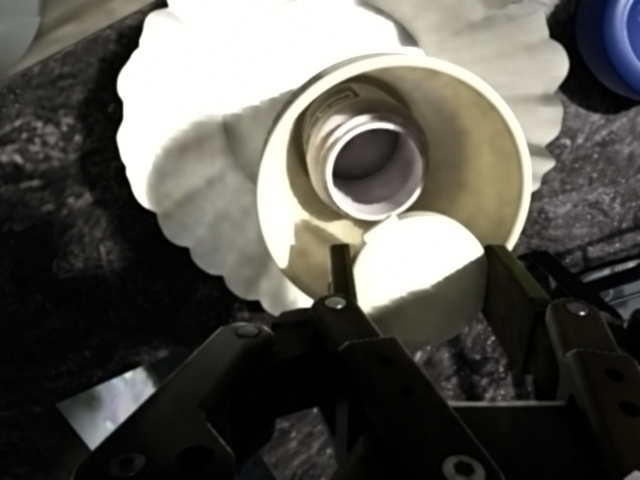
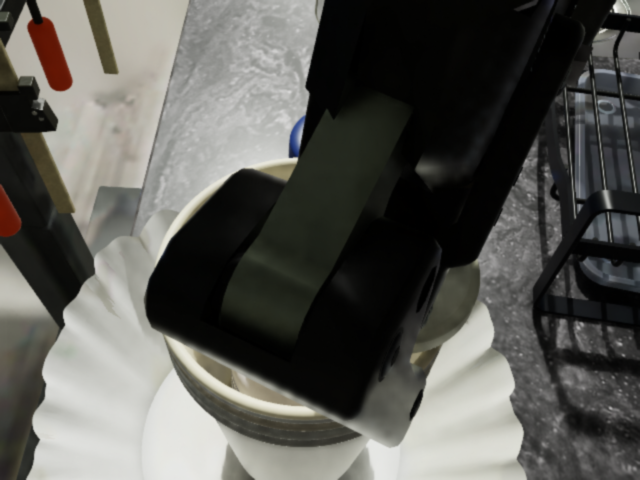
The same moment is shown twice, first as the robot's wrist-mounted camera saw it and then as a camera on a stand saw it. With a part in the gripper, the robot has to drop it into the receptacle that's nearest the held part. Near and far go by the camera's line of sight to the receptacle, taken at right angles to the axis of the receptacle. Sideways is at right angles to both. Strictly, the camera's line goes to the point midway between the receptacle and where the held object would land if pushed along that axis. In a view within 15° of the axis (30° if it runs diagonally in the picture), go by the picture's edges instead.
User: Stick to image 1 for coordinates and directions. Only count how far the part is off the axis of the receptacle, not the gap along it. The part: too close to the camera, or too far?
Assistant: Too far
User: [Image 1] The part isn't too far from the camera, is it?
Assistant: Yes, it is.
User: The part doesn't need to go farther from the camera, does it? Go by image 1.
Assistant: No, it doesn't.
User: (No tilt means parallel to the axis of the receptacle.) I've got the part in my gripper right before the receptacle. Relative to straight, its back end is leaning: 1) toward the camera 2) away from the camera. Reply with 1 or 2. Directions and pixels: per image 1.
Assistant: 1
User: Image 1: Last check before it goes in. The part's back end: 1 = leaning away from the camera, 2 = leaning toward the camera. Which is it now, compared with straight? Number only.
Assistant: 2
